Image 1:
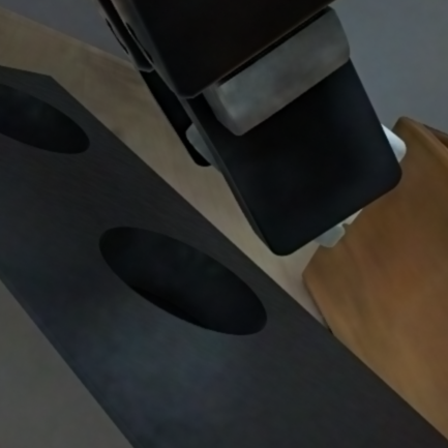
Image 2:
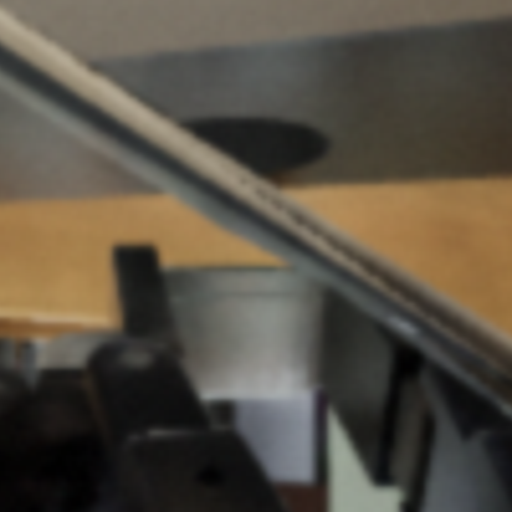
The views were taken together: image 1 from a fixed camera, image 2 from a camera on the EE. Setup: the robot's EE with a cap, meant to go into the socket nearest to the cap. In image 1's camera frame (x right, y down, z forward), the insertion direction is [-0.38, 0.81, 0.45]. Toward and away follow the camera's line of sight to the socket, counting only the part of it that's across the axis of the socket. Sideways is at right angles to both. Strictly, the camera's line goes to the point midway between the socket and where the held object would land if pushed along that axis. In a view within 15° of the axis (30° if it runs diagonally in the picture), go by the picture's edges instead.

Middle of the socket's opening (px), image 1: (183, 278)
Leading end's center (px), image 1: (258, 189)
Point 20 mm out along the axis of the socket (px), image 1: (239, 176)
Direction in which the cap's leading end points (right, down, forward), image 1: [-0.57, 0.75, 0.33]
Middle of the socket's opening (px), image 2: (230, 149)
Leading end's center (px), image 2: (230, 268)
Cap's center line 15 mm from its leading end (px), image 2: (229, 359)
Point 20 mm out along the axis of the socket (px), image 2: (229, 270)
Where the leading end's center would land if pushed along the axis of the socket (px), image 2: (231, 158)
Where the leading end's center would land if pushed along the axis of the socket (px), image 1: (205, 281)
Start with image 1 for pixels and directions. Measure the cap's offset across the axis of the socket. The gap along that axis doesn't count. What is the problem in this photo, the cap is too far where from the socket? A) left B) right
B
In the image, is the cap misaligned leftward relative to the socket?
No
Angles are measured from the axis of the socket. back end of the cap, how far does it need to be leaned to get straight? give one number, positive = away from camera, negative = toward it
-8.9°
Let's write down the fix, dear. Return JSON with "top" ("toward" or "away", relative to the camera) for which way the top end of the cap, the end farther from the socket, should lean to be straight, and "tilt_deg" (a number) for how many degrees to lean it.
{"top": "toward", "tilt_deg": 8.9}
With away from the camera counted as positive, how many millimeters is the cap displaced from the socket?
4 mm
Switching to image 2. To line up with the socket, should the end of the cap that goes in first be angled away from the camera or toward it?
away
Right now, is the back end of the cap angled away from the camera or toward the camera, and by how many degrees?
Away from the camera, 13.4 degrees
